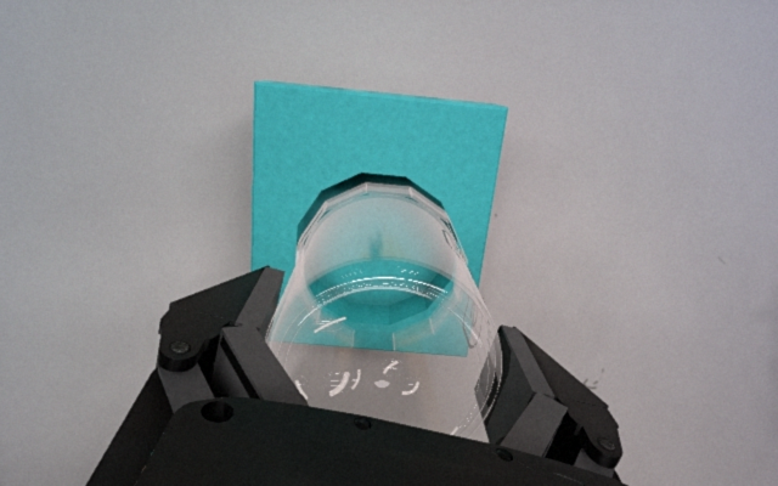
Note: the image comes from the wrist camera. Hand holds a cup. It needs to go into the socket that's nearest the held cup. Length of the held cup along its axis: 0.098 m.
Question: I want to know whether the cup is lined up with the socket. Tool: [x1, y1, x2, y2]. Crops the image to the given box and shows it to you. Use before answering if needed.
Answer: [230, 126, 590, 486]
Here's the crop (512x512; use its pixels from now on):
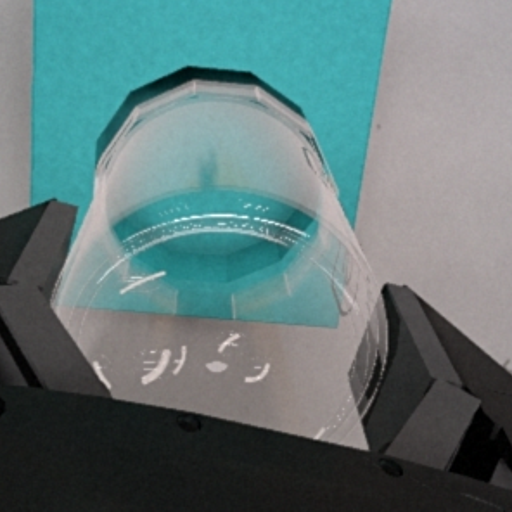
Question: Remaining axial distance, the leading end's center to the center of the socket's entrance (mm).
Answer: 4.2 mm
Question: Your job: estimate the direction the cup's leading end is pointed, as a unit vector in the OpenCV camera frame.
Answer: [-0.02, -0.31, 0.95]
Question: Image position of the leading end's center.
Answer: (214, 193)
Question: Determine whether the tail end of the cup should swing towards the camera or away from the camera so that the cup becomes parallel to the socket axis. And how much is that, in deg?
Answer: 0°
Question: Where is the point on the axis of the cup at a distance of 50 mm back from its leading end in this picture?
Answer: (215, 259)
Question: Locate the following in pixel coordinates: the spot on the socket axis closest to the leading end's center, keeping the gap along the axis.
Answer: (208, 184)
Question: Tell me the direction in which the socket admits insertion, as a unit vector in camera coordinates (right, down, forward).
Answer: [-0.01, -0.31, 0.95]
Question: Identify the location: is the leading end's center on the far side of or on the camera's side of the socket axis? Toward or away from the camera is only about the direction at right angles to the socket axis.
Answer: Far side
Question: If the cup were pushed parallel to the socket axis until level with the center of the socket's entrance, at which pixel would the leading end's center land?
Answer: (214, 189)
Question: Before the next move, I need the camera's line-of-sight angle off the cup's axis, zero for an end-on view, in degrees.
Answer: 20°
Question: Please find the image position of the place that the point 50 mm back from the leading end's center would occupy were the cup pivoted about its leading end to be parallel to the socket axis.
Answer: (214, 259)
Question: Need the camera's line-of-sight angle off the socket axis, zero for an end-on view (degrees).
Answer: 19°
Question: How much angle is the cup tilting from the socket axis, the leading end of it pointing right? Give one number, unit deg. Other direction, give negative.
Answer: 0
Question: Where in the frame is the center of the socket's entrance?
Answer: (208, 179)
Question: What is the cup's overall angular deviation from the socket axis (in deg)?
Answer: 0°
